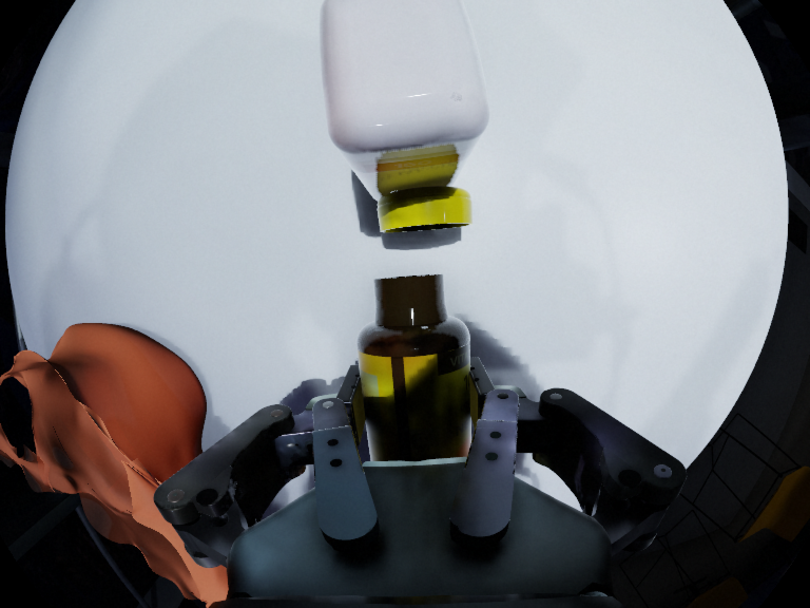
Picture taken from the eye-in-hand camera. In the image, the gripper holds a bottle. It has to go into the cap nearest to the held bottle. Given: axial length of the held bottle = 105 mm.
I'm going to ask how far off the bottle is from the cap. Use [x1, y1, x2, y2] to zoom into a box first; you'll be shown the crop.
[230, 110, 640, 520]
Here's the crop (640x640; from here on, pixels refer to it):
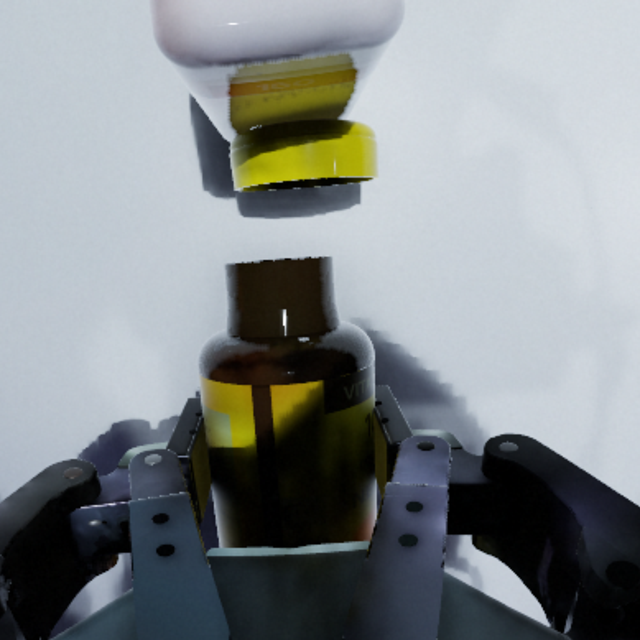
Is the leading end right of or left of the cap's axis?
left
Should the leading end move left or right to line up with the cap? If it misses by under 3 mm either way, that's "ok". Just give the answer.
right
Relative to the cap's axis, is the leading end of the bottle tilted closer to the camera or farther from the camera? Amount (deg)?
farther, 4°
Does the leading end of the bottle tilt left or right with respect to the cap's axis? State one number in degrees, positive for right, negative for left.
+1
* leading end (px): (278, 259)
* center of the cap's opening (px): (307, 183)
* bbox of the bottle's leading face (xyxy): [223, 255, 333, 263]
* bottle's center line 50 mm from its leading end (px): (290, 431)
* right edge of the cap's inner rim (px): (373, 179)
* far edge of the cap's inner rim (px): (305, 187)
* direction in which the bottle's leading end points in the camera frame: [-0.07, -0.99, -0.10]
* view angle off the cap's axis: 87°
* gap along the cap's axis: 2.02 cm
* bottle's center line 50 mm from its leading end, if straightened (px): (292, 426)
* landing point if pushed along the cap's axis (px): (271, 186)
